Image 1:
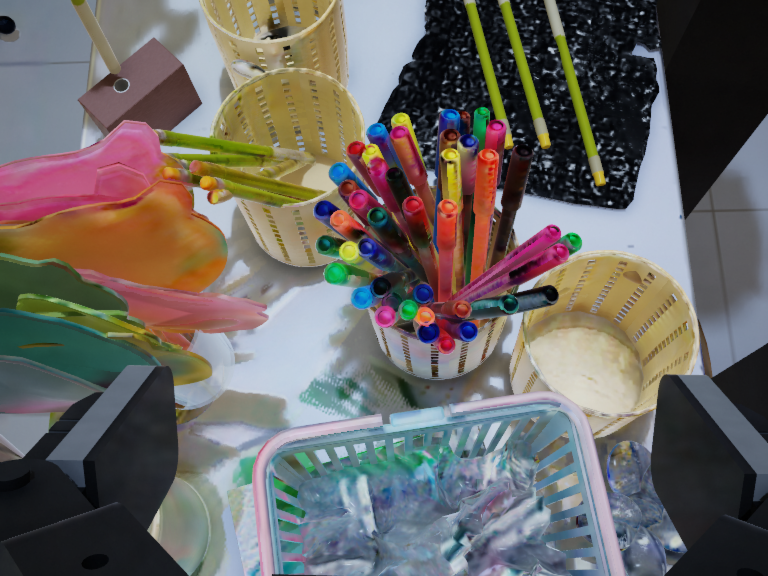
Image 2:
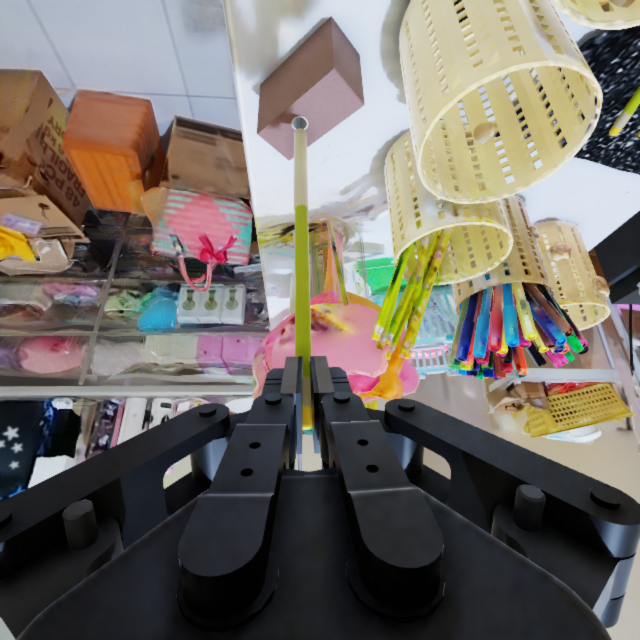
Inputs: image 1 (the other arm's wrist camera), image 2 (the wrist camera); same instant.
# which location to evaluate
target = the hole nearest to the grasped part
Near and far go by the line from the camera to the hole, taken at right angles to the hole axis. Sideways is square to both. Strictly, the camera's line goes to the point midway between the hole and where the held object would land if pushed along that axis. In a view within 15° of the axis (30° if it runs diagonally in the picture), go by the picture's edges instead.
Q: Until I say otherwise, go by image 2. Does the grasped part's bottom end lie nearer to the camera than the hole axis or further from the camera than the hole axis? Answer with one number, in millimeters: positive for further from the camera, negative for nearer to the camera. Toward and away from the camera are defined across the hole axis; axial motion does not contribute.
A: -3
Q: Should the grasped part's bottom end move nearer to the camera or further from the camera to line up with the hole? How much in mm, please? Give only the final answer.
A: 3 mm further
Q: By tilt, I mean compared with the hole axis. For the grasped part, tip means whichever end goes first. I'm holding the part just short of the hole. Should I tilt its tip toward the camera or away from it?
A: Toward the camera.
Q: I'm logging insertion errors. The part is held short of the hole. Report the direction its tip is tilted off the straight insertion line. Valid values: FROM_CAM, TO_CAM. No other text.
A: FROM_CAM
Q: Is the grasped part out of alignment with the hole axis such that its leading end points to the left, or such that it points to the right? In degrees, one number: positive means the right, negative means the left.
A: -1
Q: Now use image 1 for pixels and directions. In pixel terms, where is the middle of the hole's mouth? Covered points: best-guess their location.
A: (121, 85)
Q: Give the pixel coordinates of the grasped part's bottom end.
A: (115, 70)
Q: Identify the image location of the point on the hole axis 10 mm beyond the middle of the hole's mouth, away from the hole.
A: (116, 76)
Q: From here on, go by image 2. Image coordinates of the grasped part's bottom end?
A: (300, 132)
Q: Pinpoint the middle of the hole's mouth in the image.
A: (299, 123)
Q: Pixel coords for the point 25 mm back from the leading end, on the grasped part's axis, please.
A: (300, 160)
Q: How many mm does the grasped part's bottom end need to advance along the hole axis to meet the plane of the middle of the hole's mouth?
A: 11 mm
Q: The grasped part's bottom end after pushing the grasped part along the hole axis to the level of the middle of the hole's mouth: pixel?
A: (300, 119)
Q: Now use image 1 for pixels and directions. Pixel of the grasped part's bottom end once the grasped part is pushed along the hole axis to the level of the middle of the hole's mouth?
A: (122, 80)
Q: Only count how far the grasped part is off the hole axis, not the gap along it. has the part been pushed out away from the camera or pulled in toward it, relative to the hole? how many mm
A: pushed out away from the camera, 3 mm
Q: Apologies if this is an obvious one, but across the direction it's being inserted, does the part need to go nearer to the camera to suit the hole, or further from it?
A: nearer
